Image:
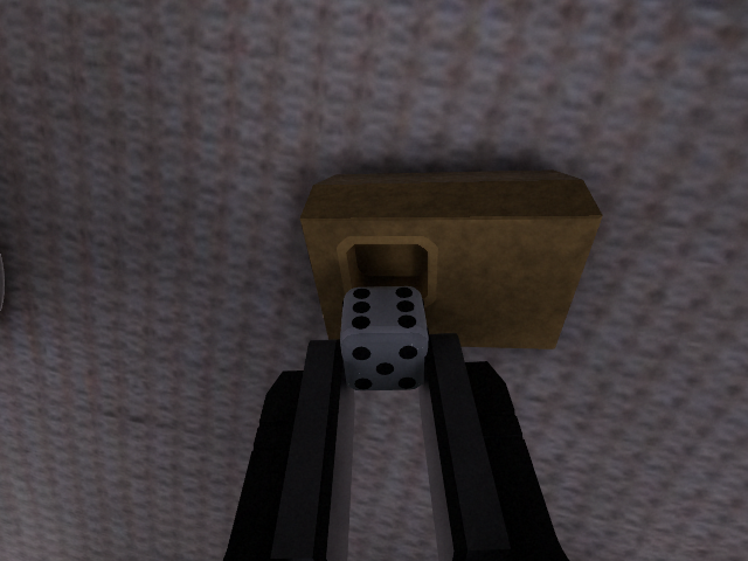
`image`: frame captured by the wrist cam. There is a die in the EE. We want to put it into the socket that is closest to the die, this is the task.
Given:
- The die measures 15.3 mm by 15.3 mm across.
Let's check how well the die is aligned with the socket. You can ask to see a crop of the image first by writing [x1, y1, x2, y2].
[260, 170, 460, 370]
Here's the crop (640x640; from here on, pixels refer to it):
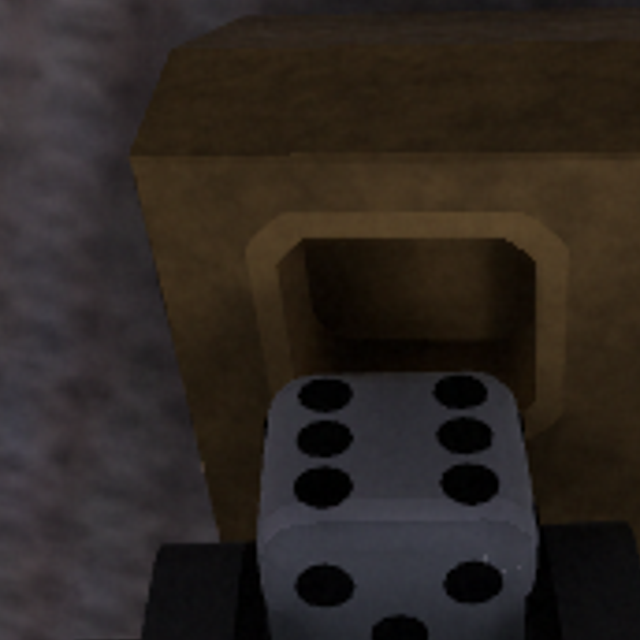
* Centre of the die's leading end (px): (392, 450)
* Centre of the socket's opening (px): (410, 335)
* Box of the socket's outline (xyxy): [271, 236, 538, 424]
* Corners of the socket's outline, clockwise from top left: (271, 236), (538, 236), (534, 424), (300, 421)
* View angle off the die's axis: 41°
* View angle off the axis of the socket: 42°
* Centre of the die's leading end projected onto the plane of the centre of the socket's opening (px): (404, 336)
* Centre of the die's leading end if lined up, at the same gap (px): (398, 449)
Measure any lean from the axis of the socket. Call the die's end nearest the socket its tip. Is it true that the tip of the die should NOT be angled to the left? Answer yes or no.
yes
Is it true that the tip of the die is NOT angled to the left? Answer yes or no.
no
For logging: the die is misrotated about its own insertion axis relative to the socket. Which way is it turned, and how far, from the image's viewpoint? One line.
clockwise 3 degrees
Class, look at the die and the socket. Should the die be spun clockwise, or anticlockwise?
anticlockwise
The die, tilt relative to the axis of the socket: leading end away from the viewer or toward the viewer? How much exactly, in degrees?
Away, 7°
